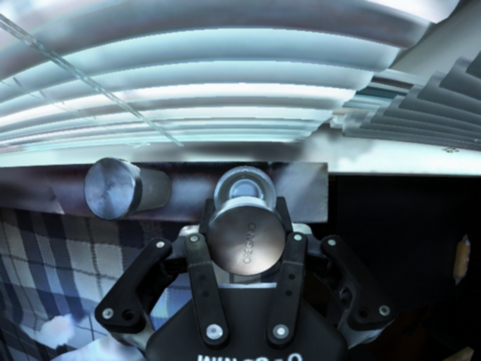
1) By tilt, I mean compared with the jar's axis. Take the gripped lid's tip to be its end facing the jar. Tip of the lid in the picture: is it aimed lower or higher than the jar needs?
higher
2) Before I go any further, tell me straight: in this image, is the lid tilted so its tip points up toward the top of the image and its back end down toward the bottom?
Yes
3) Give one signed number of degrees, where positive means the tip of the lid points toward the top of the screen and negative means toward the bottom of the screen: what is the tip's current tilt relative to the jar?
13.7
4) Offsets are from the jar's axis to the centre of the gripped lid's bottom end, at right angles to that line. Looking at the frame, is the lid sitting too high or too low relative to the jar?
Too low
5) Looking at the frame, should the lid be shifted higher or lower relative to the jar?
Higher
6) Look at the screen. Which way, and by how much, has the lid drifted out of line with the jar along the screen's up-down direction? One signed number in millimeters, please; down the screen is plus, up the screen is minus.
+19 mm
